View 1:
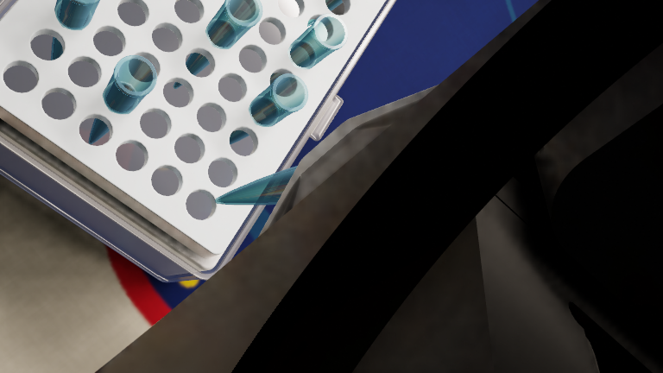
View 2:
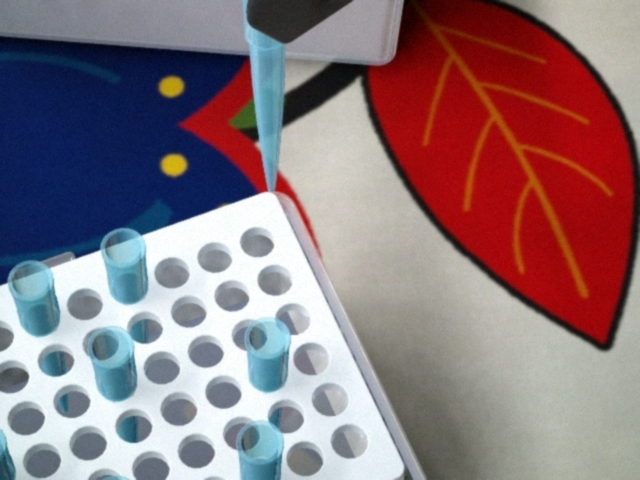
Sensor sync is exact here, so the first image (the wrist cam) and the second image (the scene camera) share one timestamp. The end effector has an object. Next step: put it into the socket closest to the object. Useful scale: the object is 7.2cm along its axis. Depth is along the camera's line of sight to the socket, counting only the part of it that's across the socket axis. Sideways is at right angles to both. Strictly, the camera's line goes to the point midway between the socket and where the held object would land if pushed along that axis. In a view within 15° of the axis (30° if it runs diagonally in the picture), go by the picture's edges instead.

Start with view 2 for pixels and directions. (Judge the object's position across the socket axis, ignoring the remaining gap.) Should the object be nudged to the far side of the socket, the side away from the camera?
No
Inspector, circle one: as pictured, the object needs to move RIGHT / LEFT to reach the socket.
Left
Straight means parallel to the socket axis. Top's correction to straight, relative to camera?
6° toward the camera.
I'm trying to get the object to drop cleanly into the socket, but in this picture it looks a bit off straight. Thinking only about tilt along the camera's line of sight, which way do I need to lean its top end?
Toward the camera
